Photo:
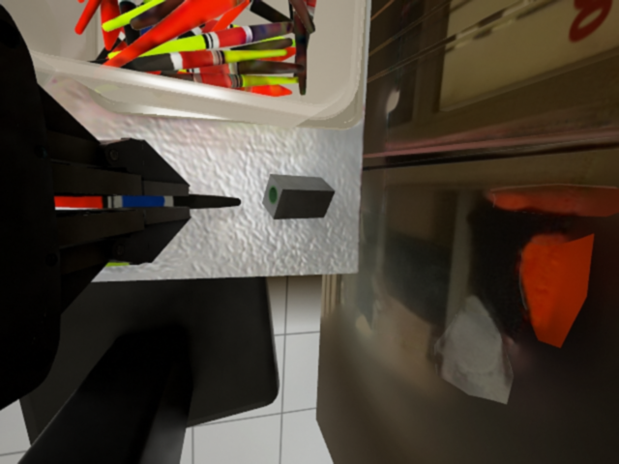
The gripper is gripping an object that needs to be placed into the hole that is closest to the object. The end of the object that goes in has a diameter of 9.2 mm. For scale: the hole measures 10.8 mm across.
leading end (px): (240, 202)
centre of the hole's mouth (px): (273, 194)
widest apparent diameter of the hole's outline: 15 px
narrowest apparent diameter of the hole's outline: 7 px
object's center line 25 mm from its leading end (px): (201, 201)
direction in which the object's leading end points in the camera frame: [0.76, -0.06, 0.64]
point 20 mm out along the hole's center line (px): (246, 194)
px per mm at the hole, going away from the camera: 0.7
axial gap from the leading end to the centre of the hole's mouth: 24.3 mm
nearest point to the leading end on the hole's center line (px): (239, 194)
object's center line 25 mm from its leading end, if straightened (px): (200, 201)
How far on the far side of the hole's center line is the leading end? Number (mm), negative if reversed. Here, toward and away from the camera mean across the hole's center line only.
0.1
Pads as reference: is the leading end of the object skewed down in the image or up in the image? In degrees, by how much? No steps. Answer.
down, 1 degree
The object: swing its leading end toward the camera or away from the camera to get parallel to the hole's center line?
toward
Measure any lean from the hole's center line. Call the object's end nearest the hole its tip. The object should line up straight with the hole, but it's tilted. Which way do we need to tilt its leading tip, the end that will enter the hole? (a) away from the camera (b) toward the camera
b
